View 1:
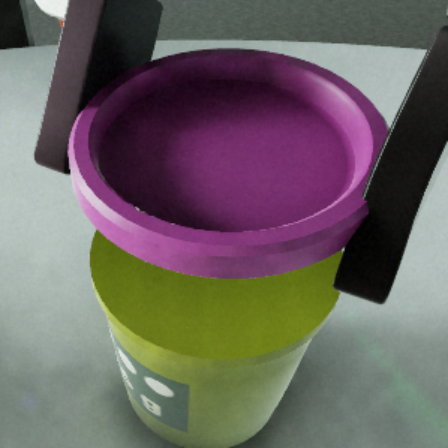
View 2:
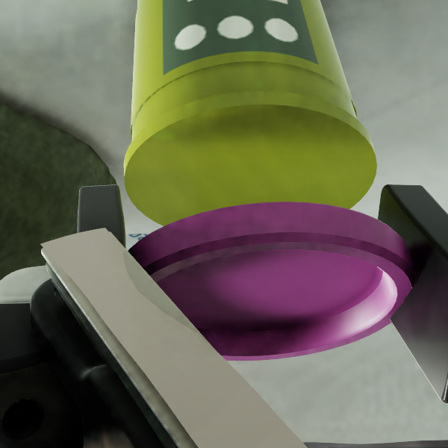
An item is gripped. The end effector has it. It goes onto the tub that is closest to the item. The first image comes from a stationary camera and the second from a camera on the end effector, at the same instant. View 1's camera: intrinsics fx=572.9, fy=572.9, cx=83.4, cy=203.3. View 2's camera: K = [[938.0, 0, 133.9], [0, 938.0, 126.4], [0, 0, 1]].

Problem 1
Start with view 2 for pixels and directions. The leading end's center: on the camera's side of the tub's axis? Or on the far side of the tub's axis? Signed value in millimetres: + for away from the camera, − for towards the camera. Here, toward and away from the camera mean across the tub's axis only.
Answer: -2.2
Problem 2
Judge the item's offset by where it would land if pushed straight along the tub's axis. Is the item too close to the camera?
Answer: Yes.
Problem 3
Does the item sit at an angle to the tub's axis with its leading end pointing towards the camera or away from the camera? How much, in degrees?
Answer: 1 degree towards
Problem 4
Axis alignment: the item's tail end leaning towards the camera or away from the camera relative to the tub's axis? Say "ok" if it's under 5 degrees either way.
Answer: ok
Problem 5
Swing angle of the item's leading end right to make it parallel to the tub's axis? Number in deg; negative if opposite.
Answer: 1
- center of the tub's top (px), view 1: (211, 249)
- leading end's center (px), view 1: (220, 159)
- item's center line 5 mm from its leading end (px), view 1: (221, 135)
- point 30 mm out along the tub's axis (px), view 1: (216, 119)
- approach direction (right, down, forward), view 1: [0.13, 0.72, 0.68]
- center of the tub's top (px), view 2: (249, 179)
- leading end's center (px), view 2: (259, 273)
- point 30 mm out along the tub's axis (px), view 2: (262, 331)
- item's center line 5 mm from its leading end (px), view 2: (263, 301)
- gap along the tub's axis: 20.4 mm
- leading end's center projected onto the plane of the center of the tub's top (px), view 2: (251, 173)
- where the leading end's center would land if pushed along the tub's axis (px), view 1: (216, 241)
